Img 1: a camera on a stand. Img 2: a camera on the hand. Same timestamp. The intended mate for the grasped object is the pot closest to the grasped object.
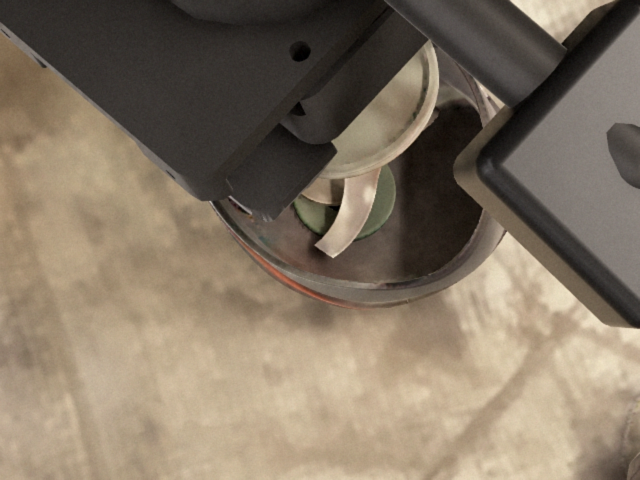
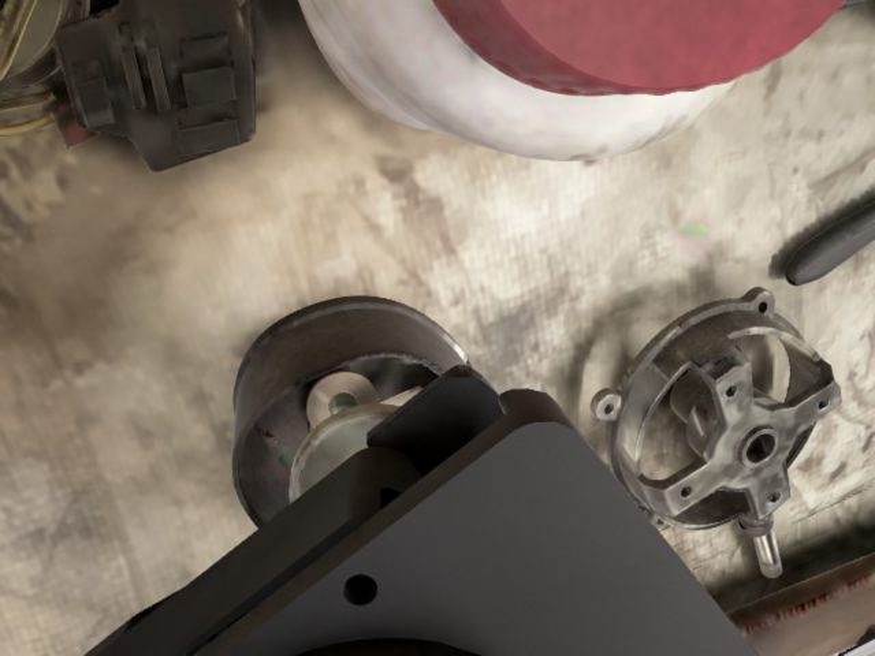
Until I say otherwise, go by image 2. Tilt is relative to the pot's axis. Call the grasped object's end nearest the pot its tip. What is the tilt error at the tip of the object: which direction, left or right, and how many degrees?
Right, 9°
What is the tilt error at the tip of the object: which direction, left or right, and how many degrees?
Right, 9°
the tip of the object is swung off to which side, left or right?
right
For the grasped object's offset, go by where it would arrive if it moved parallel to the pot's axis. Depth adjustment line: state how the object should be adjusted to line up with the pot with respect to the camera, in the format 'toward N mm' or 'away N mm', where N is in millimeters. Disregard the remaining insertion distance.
away 9 mm
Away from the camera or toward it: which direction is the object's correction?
Away from the camera.
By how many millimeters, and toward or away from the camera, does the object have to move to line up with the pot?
9 mm away from the camera.
